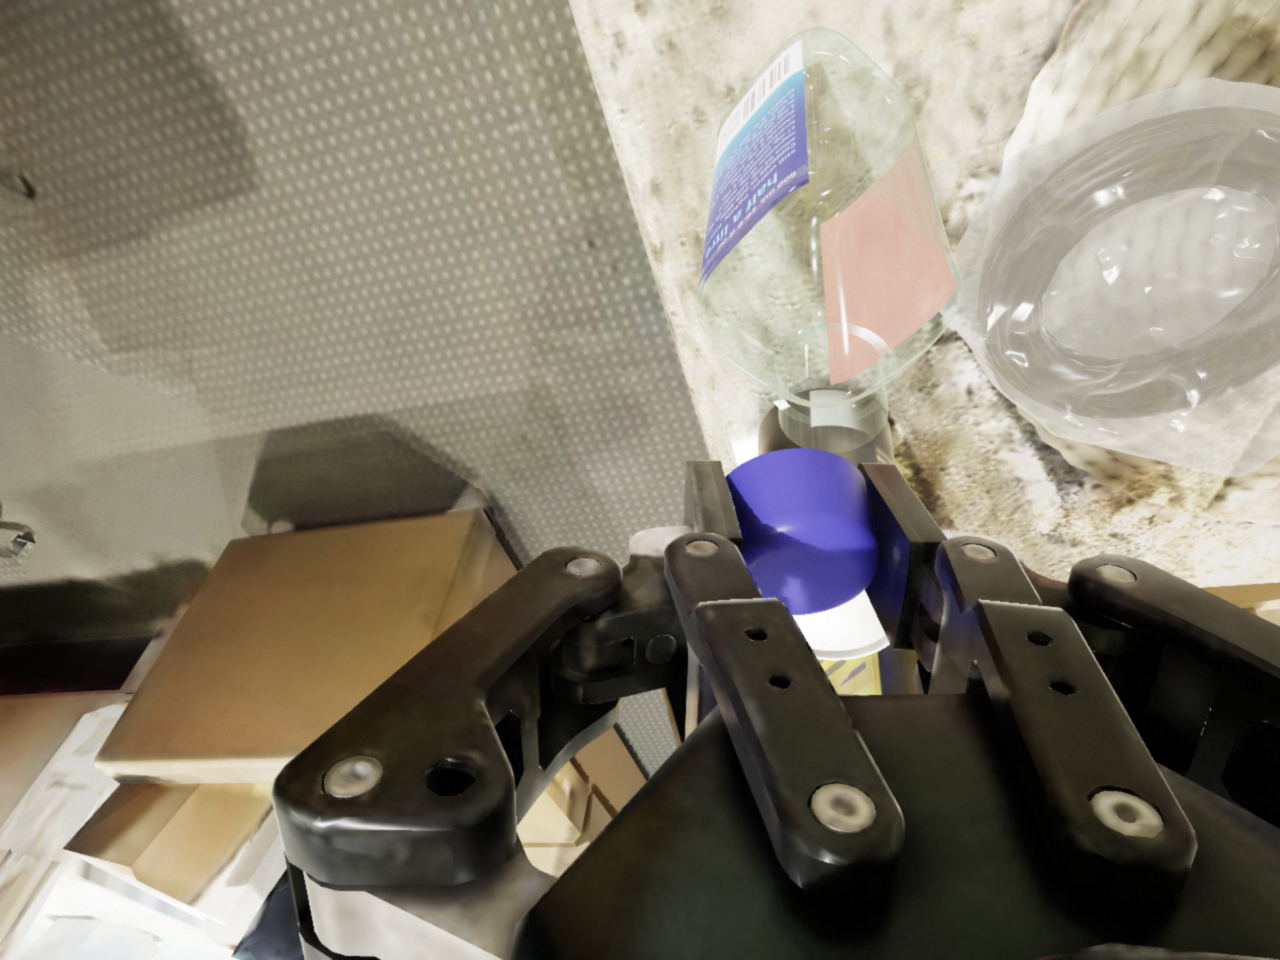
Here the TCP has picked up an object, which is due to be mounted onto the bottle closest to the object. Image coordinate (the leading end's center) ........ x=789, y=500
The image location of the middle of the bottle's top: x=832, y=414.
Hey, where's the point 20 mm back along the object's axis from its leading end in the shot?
x=801, y=580
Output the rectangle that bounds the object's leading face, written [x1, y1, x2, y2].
[713, 446, 866, 546]
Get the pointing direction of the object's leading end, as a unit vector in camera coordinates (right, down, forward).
[0.00, -0.74, 0.67]
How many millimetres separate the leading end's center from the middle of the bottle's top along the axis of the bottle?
33.5 mm
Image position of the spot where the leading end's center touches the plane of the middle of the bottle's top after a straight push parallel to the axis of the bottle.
x=788, y=396
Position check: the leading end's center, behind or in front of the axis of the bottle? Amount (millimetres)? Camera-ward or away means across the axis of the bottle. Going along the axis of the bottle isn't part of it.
in front, 6.5 mm
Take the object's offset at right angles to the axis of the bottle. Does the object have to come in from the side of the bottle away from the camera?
No
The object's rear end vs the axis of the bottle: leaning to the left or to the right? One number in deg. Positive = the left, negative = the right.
-6
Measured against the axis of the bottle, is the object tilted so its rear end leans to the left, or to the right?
right
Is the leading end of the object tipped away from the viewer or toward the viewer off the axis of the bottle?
toward
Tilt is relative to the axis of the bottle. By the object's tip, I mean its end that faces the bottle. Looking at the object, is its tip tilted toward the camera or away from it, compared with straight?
toward
